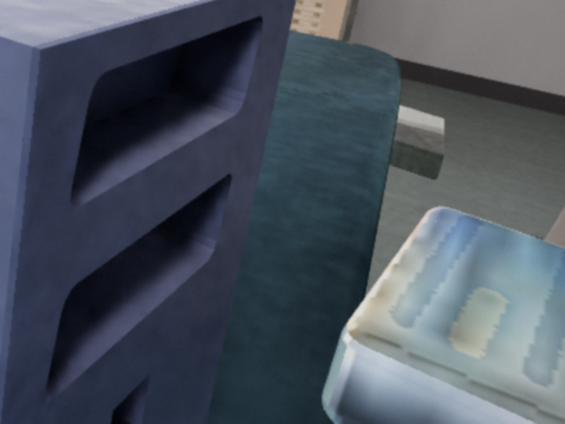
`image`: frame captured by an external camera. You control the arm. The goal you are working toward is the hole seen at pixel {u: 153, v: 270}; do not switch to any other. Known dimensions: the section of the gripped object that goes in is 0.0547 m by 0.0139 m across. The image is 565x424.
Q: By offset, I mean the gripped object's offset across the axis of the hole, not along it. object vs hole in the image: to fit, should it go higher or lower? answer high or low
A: low

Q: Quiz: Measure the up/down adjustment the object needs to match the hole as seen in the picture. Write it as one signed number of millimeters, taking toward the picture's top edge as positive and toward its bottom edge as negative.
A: -11.2 mm

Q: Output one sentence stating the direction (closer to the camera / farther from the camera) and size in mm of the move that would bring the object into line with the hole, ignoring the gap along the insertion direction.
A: Move it 2.1 mm closer to the camera.

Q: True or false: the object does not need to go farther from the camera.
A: True
